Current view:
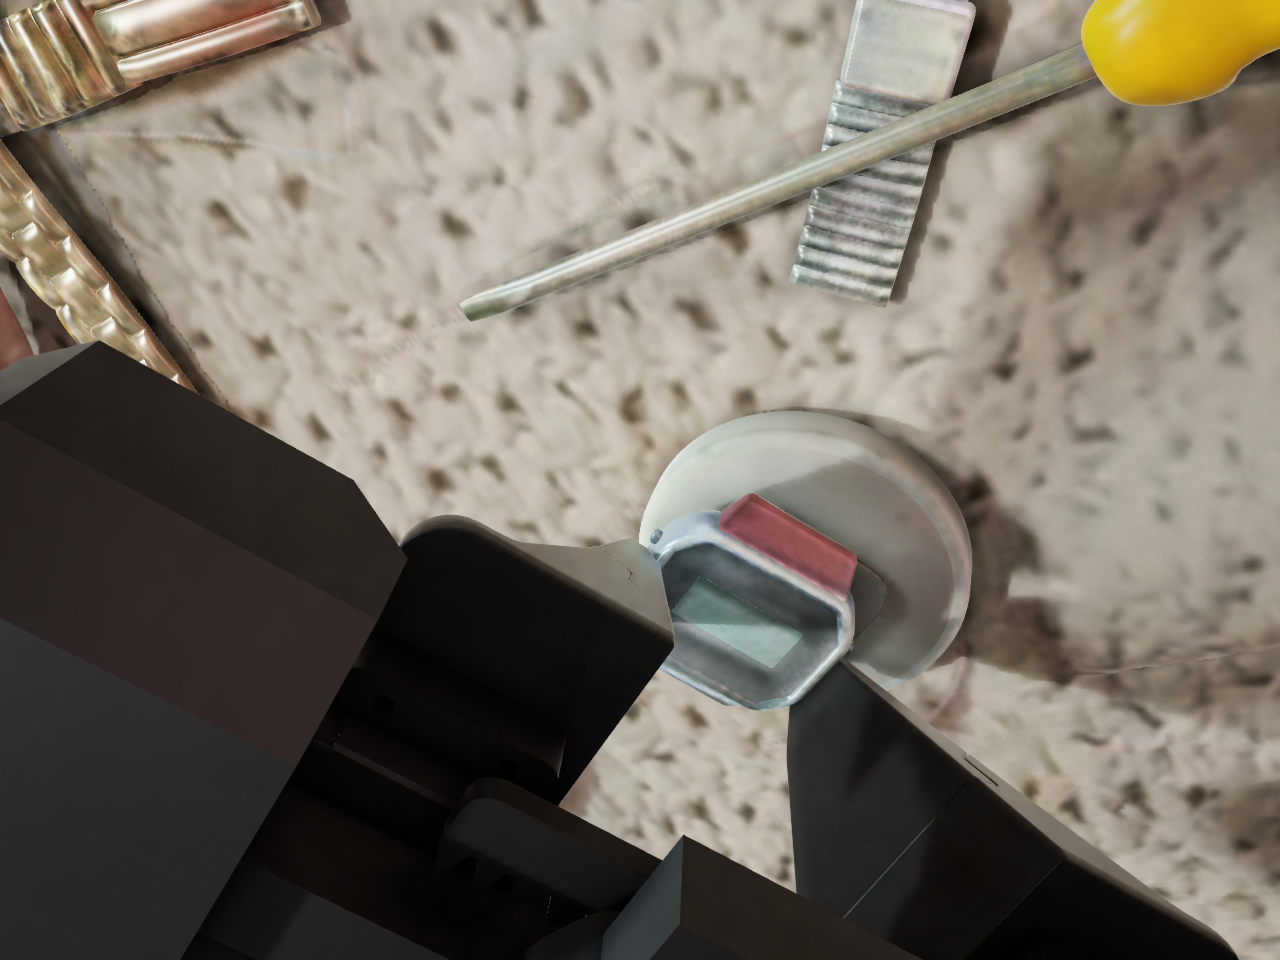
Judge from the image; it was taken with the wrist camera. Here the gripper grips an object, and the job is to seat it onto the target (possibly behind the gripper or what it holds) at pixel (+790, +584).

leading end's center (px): [738, 599]
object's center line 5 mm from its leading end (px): [735, 618]
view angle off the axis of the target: 38.4 degrees
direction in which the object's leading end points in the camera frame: [0.15, -0.53, 0.83]
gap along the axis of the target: 9.1 mm
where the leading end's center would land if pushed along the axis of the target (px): [748, 566]
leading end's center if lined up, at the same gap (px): [781, 617]
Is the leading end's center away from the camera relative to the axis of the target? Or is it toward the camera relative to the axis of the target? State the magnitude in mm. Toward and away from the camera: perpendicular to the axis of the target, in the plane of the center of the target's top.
toward, 0.9 mm
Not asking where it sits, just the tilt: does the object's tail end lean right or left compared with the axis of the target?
right
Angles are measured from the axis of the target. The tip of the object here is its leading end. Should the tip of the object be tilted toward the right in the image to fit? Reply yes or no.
yes
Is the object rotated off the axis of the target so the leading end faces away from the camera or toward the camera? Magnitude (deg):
away, 2.0 degrees
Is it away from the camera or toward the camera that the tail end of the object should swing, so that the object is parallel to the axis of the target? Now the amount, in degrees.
away, 2.0 degrees
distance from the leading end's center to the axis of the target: 7.6 mm
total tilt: 6.9 degrees
